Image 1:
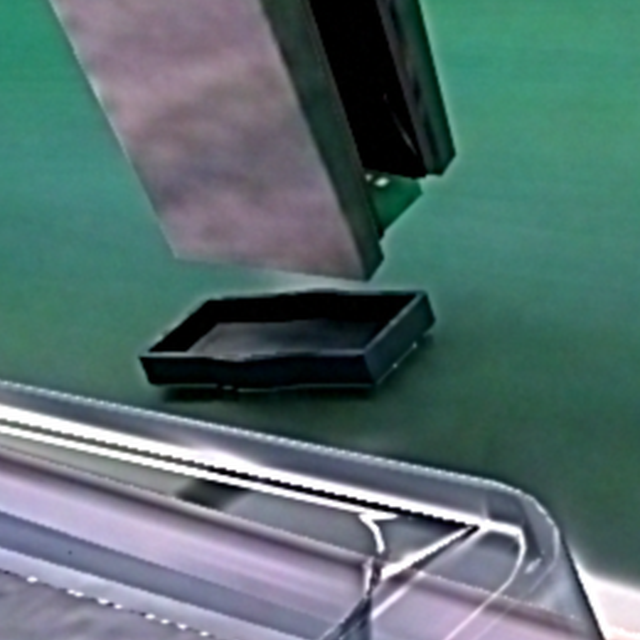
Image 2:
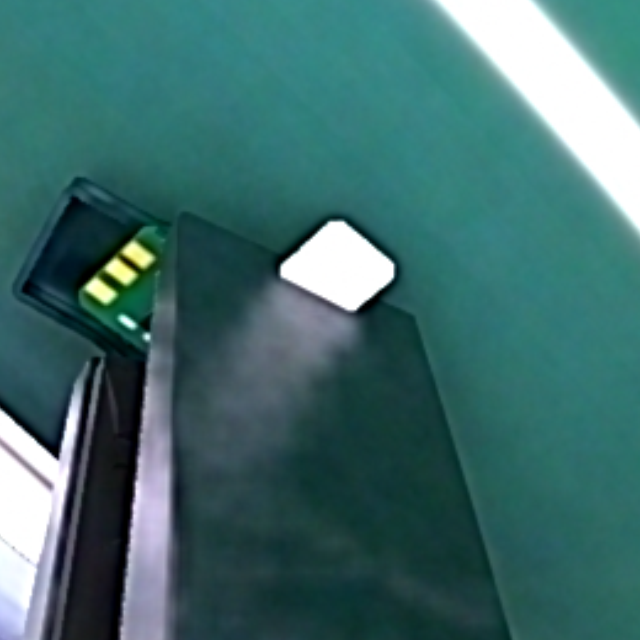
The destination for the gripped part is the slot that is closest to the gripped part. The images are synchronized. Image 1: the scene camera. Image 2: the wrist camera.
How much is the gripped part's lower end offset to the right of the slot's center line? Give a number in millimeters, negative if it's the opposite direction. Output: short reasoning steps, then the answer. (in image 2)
Leading end at (228, 345), slot at (168, 312)
Gap along the axis ≈ 13.8 mm
Pushed straight in, it lands at (234, 294)
Its miss has a component of 61.1 px to the right
Scale that way ≈ 9.21 px/mm
Offset = 61.1 / 9.21 = 6.6 mm
Final answer: +6.6
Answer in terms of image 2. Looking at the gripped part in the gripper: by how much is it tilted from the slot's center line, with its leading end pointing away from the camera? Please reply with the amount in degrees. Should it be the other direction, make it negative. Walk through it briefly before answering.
If it were straight, the gripped part would be seen about 24° from end-on
It's seen about 38° from end-on
Its rear end leans 38 - 24 = 14° further from the camera, so its leading end points nearer to the camera
Final answer: -14
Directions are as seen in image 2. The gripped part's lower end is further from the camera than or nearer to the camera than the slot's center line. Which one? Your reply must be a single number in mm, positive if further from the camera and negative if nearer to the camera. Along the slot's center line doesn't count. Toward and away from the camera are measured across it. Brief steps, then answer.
Image 2: leading end at (228, 345), slot at (168, 312)
Image 1: leading end at (305, 196), slot at (281, 324)
Let g be the gap along the axis, d the offset away from image 2's camera, and s the offset to the right in image 2
s ≈ 6.6 mm
In image 2 it looks 1.6 mm out along the axis: 0.39 g + 0.92 d - 0.07 s = 1.6
In image 1 it looks 13.0 mm out along the axis: 0.93 g - 0.35 d - 0.14 s = 13.0
Solving: g = 13.6 mm, d = -3.5 mm
Final answer: -3.5
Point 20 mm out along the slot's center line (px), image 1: (225, 169)
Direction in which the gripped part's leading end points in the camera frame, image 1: [0.21, 0.75, 0.63]
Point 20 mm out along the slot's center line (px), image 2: (146, 394)
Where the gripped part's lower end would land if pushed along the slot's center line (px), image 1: (341, 301)
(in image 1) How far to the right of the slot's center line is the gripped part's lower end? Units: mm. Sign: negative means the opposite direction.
+7.5
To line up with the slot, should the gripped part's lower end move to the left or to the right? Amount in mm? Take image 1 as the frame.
Left, 7.5 mm
